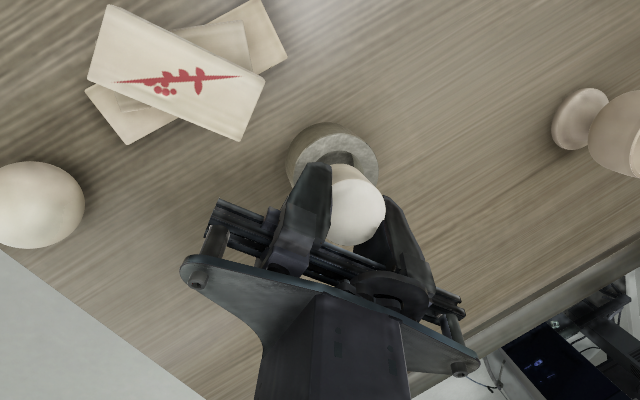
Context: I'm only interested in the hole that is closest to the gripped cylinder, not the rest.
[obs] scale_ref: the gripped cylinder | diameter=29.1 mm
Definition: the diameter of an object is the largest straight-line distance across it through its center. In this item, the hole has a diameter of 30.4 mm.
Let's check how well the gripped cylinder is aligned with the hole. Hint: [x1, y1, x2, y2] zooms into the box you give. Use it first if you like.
[260, 120, 400, 260]
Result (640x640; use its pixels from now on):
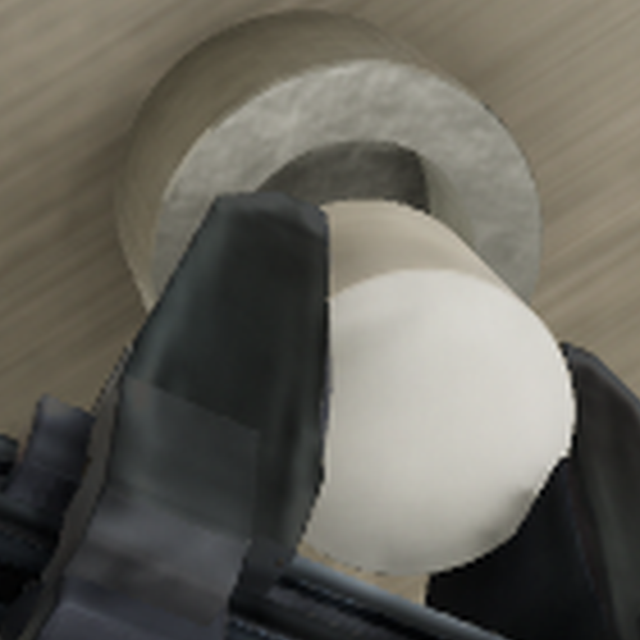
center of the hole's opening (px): x=351, y=264
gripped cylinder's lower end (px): x=358, y=333
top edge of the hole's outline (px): x=354, y=139
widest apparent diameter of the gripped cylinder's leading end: 274 px
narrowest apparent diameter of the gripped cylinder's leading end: 256 px
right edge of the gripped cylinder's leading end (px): x=492, y=325
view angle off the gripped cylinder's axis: 19.5°
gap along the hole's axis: 20.3 mm
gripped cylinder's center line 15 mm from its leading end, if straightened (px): x=399, y=392
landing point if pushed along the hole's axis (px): x=311, y=266

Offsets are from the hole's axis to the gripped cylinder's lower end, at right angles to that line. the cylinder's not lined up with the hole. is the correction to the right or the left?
to the right

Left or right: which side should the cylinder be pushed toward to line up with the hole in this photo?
right

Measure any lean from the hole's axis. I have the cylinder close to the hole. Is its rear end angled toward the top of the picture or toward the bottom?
Top

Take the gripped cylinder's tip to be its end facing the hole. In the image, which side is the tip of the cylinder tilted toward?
Right

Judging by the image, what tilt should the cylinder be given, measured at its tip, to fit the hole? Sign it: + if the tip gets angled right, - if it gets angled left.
-5.6°
